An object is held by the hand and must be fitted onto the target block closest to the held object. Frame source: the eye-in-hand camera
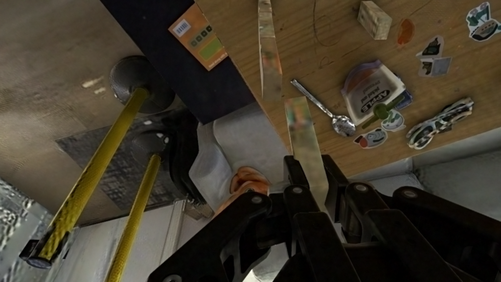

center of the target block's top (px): (272, 88)
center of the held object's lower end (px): (296, 111)
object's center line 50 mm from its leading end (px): (307, 163)
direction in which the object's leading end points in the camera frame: [-0.02, -0.70, 0.71]
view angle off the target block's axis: 31 degrees
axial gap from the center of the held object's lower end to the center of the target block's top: 32.6 mm
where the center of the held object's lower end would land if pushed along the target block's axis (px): (291, 88)
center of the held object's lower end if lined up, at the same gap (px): (275, 111)

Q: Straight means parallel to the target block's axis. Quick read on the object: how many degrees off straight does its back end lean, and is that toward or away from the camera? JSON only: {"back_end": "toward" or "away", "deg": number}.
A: {"back_end": "away", "deg": 4}

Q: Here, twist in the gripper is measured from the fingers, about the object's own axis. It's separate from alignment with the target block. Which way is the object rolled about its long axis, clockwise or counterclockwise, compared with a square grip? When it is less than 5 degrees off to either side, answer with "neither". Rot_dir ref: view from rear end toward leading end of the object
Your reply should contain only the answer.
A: counterclockwise

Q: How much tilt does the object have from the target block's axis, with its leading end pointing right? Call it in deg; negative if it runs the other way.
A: 0

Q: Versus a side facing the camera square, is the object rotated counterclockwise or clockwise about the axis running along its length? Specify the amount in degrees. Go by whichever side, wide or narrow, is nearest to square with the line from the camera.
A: clockwise, 5 degrees

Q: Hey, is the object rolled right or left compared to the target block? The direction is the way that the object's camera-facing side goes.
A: left

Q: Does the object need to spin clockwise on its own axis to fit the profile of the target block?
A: yes
